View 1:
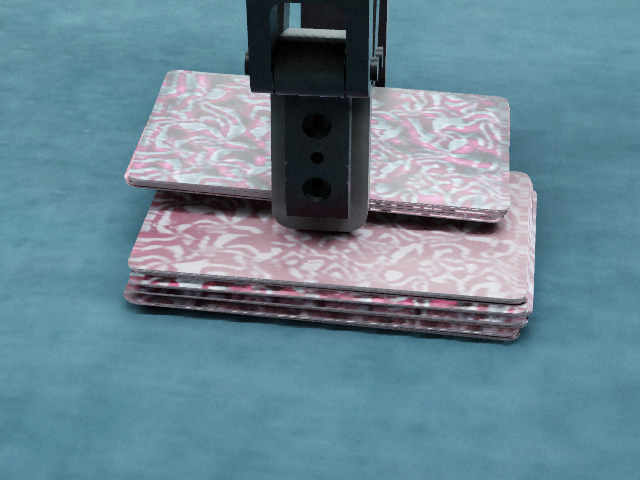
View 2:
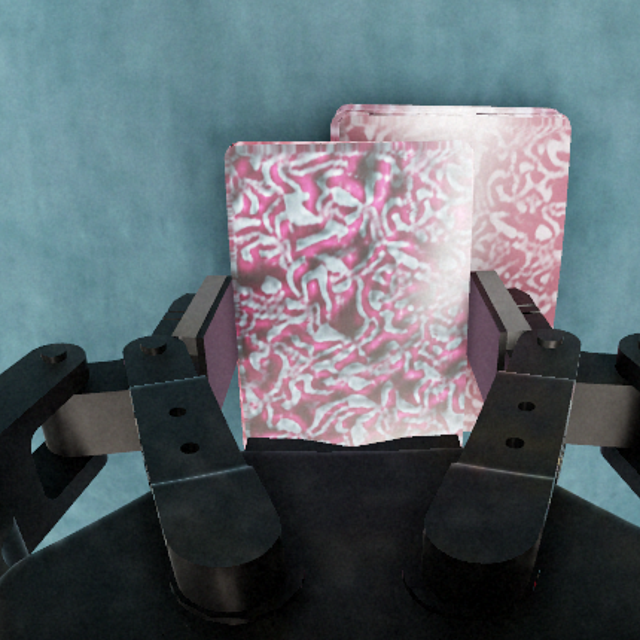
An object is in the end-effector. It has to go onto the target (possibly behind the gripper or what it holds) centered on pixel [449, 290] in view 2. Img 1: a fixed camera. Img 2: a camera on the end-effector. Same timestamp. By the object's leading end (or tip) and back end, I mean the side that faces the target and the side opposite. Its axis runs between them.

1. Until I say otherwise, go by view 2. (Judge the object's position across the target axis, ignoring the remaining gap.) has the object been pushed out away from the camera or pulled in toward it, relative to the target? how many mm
pushed out away from the camera, 2 mm

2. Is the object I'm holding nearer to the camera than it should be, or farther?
It's farther than it should be.

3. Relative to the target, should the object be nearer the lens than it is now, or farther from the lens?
Nearer

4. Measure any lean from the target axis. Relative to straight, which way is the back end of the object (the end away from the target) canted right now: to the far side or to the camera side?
Camera side

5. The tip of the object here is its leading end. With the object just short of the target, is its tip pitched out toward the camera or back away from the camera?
Back away from the camera

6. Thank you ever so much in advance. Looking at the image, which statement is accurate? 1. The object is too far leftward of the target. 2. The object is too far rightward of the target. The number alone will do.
1

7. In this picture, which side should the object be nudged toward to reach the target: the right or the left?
It should be nudged toward the right.

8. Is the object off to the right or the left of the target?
It's off to the left.
